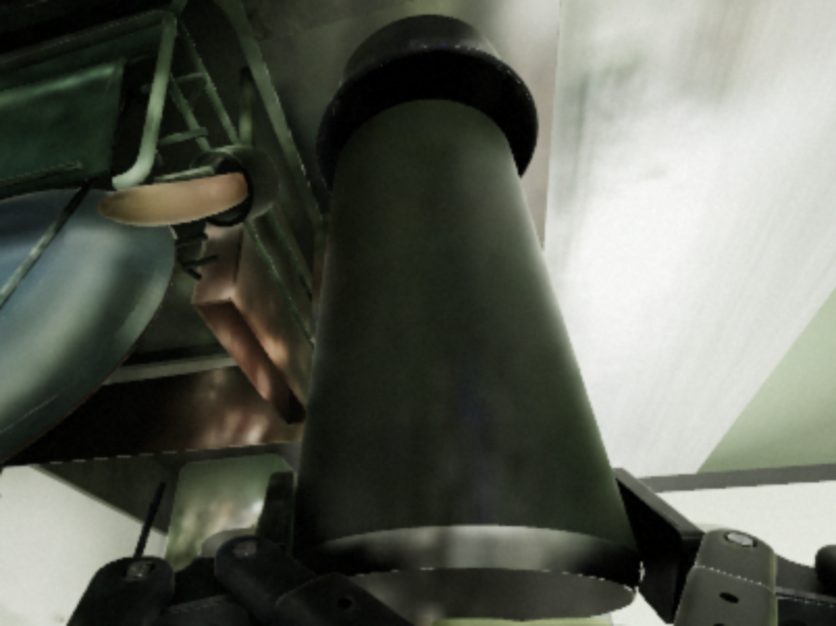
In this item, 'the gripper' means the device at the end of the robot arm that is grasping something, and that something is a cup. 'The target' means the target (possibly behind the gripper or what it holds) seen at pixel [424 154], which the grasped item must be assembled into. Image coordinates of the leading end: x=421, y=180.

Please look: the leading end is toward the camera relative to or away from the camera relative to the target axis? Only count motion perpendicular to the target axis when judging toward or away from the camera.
Away
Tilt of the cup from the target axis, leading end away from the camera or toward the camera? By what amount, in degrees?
Away, 1 deg
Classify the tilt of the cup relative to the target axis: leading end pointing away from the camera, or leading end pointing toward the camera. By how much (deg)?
Away, 1 deg
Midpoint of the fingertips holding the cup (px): x=437, y=483
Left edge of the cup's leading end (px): x=336, y=193
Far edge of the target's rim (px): x=432, y=228
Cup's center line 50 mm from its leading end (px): x=430, y=272
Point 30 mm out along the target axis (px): x=430, y=206
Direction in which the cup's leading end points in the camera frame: [0.02, -0.82, 0.57]
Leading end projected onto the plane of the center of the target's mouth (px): x=421, y=173
